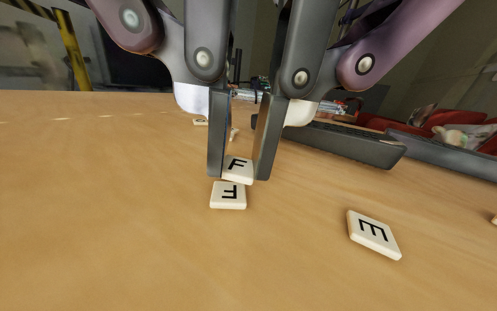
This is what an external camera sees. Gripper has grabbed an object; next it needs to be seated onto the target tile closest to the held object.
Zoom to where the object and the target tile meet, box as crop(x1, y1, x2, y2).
crop(200, 130, 300, 230)
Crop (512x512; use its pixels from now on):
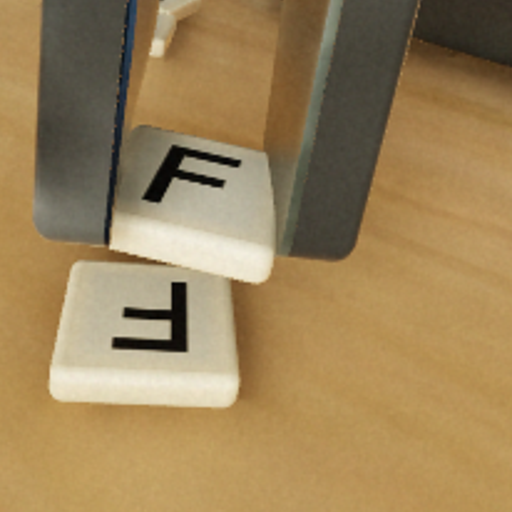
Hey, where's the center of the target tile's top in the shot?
(150, 313)
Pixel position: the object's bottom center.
(191, 212)
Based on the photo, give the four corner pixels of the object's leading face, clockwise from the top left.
(132, 150), (291, 186), (266, 291), (70, 244)
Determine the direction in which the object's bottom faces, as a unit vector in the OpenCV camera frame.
[-0.15, 0.87, 0.47]
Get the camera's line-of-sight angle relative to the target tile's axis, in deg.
49.2 deg
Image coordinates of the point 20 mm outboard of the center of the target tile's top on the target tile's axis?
(167, 150)
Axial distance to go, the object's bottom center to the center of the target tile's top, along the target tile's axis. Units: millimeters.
12.1 mm
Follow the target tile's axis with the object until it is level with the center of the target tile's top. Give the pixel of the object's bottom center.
(179, 304)
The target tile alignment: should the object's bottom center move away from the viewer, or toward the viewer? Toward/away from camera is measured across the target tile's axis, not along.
toward
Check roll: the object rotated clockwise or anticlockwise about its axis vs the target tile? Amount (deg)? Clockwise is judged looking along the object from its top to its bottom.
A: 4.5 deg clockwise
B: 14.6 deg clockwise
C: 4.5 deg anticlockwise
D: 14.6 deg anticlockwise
B
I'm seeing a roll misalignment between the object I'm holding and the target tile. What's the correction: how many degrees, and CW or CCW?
14.6° CCW
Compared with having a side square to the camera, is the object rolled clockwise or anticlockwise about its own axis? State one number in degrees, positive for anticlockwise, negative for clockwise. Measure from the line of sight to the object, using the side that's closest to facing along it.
-9.3
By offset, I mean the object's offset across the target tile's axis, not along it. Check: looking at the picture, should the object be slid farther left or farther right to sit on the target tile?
Farther left
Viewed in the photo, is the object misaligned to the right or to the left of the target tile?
Right
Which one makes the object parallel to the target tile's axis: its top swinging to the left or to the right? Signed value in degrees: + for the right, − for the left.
-0.5
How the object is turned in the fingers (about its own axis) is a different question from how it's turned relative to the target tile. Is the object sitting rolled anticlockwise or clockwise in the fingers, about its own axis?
clockwise
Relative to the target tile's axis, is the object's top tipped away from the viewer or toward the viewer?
toward
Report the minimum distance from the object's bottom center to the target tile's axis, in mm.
3.6 mm
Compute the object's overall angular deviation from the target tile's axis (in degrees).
1.8 deg
